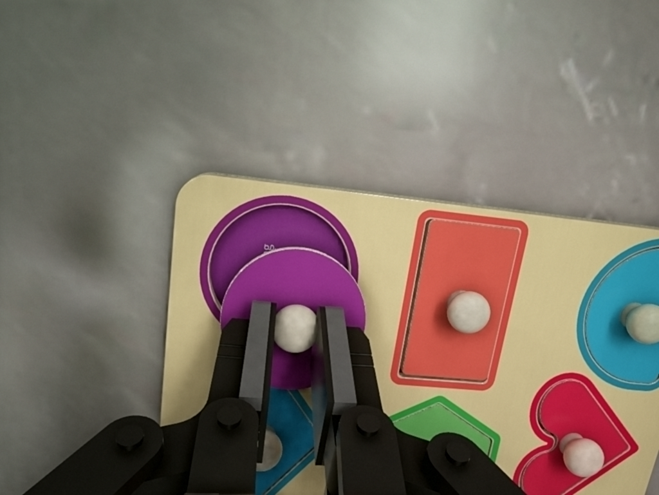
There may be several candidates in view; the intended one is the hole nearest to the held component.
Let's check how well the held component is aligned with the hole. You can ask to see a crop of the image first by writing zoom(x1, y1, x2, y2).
zoom(100, 130, 440, 470)
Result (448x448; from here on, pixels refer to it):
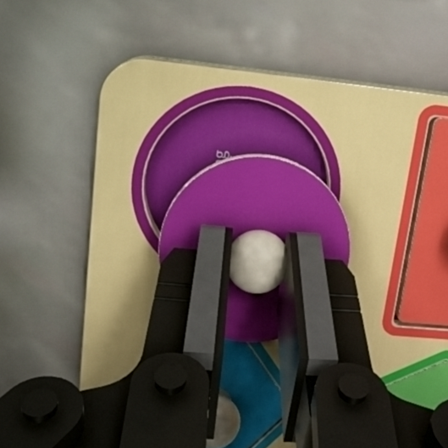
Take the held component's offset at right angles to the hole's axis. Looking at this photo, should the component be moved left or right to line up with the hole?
It should be moved left.
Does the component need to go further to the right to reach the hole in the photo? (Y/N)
N
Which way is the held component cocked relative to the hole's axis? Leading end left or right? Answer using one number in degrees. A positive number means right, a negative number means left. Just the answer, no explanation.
-0.7
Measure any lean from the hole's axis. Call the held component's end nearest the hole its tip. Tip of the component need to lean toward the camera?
Yes
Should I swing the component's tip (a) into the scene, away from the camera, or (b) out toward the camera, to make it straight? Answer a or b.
b
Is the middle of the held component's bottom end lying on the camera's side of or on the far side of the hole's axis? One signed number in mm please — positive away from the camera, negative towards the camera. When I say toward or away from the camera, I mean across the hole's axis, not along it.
10.7
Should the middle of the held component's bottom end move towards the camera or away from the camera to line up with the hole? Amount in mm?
10.7 mm towards
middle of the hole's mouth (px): (237, 189)
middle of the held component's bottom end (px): (255, 247)
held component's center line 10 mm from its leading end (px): (257, 260)
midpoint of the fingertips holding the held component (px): (255, 284)
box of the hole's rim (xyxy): [143, 98, 327, 273]
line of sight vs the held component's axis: 16.1°
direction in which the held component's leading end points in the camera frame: [-0.12, -0.15, 0.98]
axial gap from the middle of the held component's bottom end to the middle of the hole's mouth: 10.1 mm
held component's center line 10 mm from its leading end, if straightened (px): (257, 264)
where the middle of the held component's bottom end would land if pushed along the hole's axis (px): (253, 231)
